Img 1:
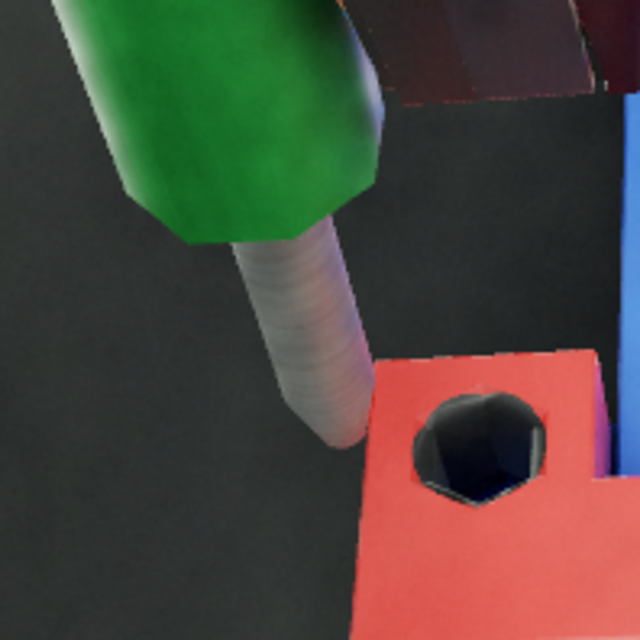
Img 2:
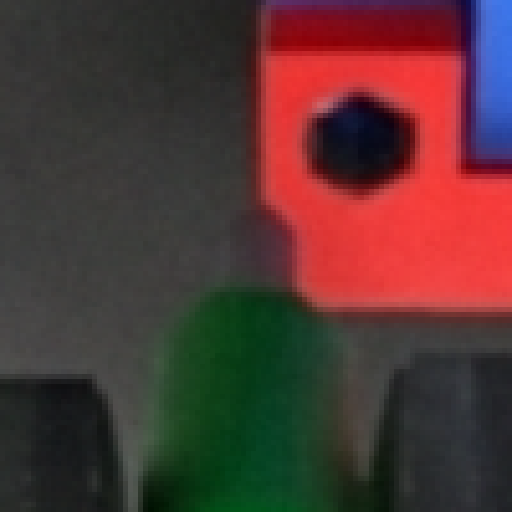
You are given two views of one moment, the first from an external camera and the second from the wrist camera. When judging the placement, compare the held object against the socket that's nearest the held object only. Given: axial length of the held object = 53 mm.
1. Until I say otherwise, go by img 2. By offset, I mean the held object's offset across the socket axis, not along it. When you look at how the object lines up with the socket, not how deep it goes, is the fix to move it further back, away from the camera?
No
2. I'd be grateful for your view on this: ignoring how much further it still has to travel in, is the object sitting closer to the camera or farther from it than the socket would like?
farther
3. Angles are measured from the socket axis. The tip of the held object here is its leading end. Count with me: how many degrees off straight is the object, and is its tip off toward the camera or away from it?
4 degrees, away from the camera.
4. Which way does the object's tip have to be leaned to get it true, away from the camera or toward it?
Toward
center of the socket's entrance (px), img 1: (479, 444)
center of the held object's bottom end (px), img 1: (344, 433)
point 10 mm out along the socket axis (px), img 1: (455, 355)
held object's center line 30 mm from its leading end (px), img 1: (234, 79)
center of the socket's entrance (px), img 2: (360, 143)
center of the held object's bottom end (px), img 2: (261, 216)
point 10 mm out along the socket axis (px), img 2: (361, 205)
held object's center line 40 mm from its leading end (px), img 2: (251, 494)
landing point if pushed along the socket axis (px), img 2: (263, 176)
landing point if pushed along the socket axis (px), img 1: (364, 488)
